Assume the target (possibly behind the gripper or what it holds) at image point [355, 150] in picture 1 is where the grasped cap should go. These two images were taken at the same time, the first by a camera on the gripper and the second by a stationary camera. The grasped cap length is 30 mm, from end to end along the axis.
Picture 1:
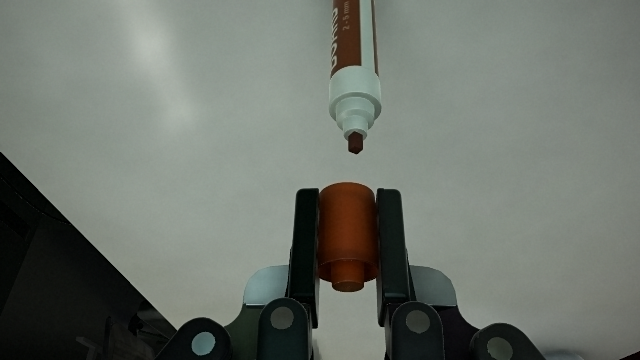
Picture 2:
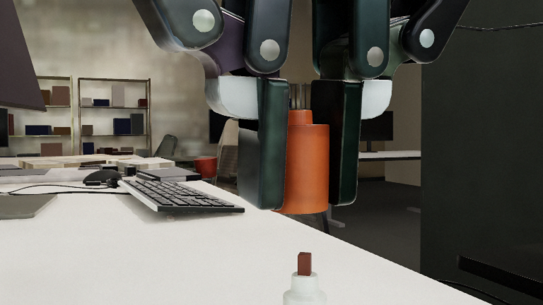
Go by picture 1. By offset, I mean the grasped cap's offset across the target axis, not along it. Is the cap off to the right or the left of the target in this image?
The left
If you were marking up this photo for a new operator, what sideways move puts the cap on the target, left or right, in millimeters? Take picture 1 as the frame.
Right, 3.0 mm
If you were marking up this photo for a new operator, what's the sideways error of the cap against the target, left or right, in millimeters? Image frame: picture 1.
Left, 3.0 mm
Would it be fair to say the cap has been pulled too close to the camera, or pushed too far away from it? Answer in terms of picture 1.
pushed
